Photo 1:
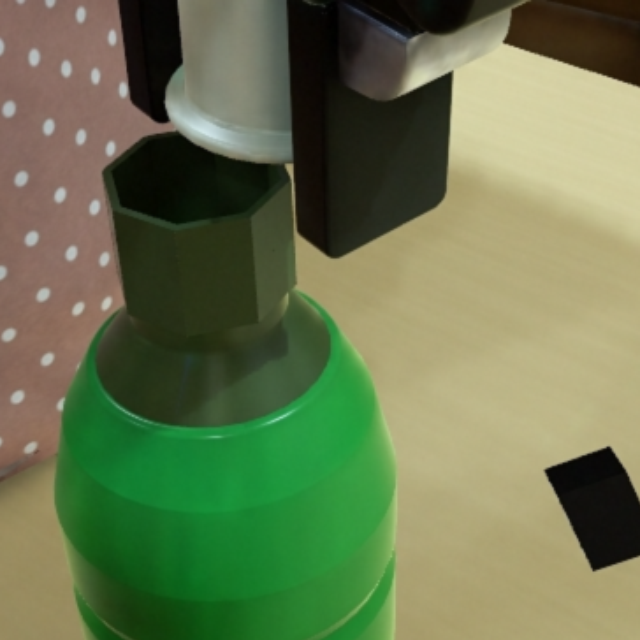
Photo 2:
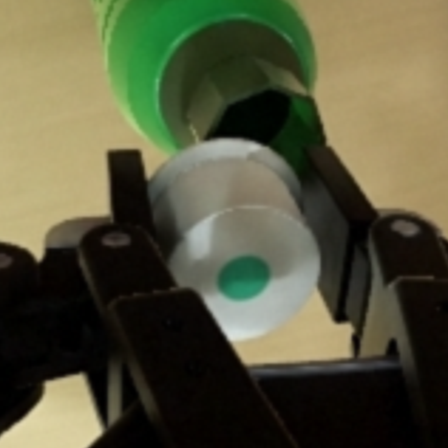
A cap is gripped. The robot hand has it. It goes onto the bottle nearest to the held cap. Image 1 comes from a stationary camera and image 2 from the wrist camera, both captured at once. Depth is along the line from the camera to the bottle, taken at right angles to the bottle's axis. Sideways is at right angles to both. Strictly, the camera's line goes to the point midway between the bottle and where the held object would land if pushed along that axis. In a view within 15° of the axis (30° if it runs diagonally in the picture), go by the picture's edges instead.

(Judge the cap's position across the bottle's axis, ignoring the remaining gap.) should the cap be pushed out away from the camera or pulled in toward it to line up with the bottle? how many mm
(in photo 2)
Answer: pulled in toward the camera, 2 mm
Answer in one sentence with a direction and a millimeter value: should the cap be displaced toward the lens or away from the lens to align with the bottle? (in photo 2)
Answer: It should be displaced 2 mm toward the lens.
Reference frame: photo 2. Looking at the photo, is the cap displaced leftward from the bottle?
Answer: Yes
